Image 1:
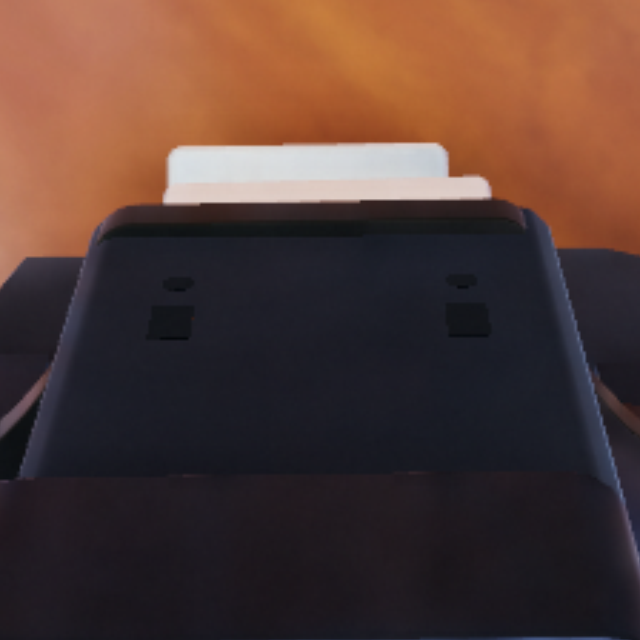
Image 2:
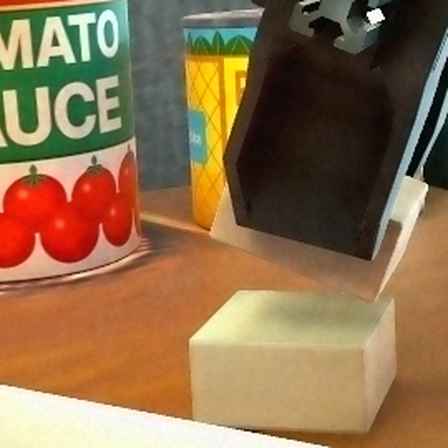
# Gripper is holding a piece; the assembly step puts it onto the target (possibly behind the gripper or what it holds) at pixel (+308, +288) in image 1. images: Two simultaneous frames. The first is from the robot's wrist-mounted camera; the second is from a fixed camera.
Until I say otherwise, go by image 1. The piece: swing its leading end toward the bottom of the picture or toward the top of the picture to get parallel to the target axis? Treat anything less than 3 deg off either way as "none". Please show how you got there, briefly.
Leading end at (330, 318)
10 mm back along its center line: (330, 363)
If it were straight, that would be at (329, 324)
The difference has a component of 40.1 px toward the bottom of the picture
At about 10.88 px/mm, that's 40.1 / 10.88 = 3.7 mm
Its tail end leans asin(3.7 / 10) = 22° that way, so its leading end points toward the top of the picture
=> Down

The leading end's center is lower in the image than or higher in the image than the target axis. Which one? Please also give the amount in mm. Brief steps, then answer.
Leading end at (330, 318), target at (308, 288)
Gap along the axis ≈ 11.4 mm
Pushed straight on, it lands at (331, 313)
Its miss has a component of 24.8 px toward the bottom of the picture
Scale that way ≈ 9.73 px/mm
Offset = 24.8 / 9.73 = 2.5 mm
=> 2.5 mm lower

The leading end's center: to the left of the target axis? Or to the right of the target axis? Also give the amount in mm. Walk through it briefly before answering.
Leading end at (330, 318), target at (308, 288)
Gap along the axis ≈ 11.4 mm
Pushed straight on, it lands at (331, 313)
Its miss has a component of 22.8 px to the right
Scale that way ≈ 9.61 px/mm
Offset = 22.8 / 9.61 = 2.4 mm
=> 2.4 mm right
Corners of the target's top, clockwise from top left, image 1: (166, 144), (448, 142), (453, 435), (165, 438)
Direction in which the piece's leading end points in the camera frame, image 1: [-0.02, -0.24, 0.97]
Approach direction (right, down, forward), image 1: [-0.01, 0.13, 0.99]
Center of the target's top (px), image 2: (295, 314)
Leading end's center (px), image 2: (310, 247)
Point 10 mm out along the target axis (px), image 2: (292, 258)
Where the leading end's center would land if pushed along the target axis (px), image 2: (312, 311)

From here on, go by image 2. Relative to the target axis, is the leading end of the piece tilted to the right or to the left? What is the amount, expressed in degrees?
21 deg left
